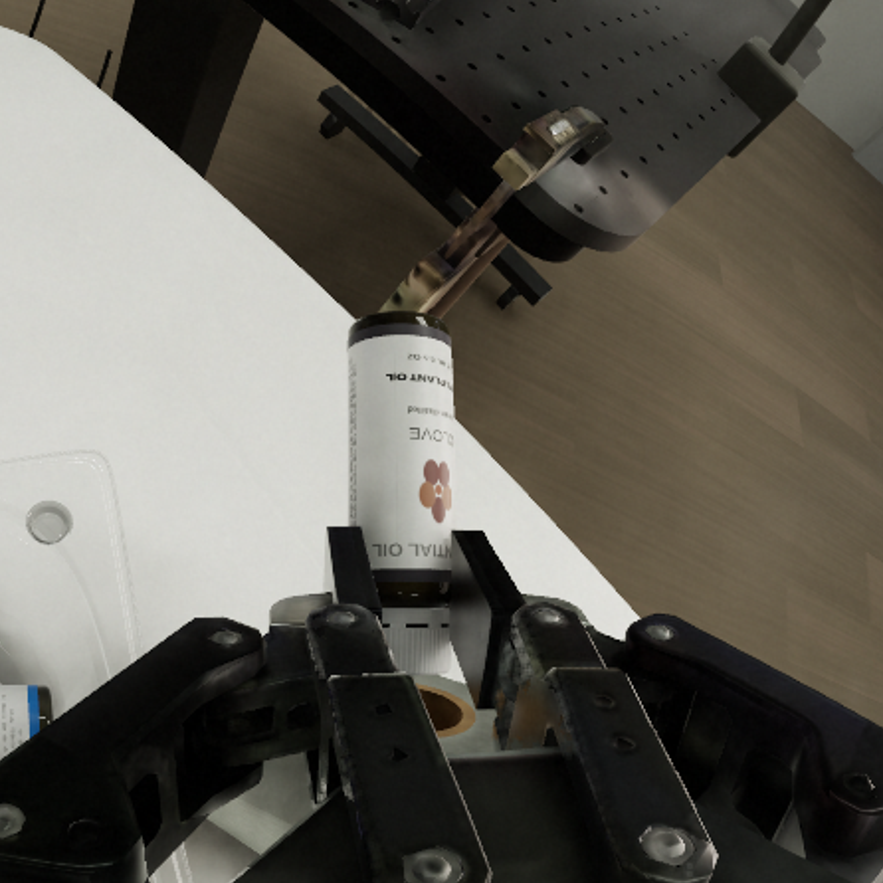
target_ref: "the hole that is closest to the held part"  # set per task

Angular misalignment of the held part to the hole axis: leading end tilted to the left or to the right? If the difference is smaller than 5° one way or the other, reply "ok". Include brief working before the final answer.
Leading end at (401, 672)
50 mm back along its center line: (400, 445)
If it were straight, that would be at (431, 441)
The difference has a component of 32.5 px to the left
At about 4.69 px/mm, that's 32.5 / 4.69 = 6.9 mm
Its back end leans asin(6.9 / 50) = 8° that way, so its leading end points to the right
=> Right
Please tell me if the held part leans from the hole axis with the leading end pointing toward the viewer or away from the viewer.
Toward
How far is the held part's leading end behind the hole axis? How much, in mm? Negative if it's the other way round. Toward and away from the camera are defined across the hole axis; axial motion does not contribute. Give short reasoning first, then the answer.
Leading end at (401, 672), hole at (409, 707)
Gap along the axis ≈ 10.1 mm
Pushed straight in, it lands at (395, 714)
Its miss has a component of 8.9 px toward the viewer
Scale that way ≈ 1.81 px/mm
Offset = 8.9 / 1.81 = 4.9 mm
=> -4.9
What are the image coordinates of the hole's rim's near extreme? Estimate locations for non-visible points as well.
(406, 730)
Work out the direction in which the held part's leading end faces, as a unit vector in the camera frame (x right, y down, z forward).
[-0.01, 0.99, -0.14]
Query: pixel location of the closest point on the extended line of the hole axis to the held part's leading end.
(416, 666)
